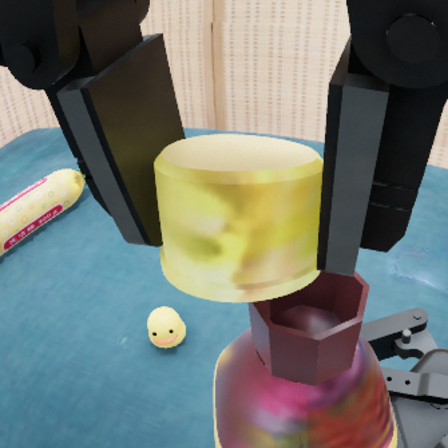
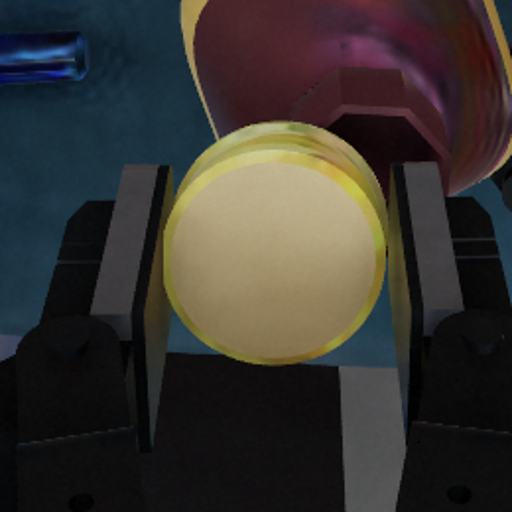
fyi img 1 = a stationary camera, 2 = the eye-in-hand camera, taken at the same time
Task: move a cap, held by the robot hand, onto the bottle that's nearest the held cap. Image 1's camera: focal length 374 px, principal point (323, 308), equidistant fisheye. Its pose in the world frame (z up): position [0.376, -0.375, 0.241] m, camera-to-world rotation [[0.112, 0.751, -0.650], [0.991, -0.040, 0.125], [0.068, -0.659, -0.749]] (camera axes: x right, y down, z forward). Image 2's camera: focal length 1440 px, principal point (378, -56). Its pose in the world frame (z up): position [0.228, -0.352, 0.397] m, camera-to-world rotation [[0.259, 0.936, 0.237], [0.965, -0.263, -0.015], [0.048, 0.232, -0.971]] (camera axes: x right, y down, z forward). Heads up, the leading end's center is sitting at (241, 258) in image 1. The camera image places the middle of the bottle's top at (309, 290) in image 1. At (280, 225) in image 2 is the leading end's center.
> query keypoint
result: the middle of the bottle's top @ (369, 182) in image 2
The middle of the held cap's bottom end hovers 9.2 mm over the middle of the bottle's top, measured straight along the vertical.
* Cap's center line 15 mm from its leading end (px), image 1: (241, 189)
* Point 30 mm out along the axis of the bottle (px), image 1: (317, 168)
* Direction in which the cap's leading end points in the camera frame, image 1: [-0.10, 0.80, 0.59]
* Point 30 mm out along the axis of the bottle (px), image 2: (378, 266)
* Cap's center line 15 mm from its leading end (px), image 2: (278, 248)
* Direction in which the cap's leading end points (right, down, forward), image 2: [-0.05, -0.02, 1.00]
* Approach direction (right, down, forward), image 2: [-0.05, -0.23, 0.97]
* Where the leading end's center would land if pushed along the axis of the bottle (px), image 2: (281, 201)
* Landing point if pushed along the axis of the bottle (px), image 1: (245, 289)

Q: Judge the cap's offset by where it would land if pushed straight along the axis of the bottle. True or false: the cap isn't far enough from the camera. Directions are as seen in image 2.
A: False

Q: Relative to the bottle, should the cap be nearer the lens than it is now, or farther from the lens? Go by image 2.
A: Nearer

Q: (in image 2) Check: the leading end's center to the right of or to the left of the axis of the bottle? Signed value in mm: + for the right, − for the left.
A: -14

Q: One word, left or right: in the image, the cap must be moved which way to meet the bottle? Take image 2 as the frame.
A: right

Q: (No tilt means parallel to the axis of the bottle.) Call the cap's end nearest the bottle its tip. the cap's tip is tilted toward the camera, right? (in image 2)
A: no

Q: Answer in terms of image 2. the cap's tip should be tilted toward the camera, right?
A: yes

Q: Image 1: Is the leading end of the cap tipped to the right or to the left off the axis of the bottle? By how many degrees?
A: Left, 3.2°

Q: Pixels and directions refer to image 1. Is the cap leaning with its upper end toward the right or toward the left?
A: Its upper end is leaning toward the right.
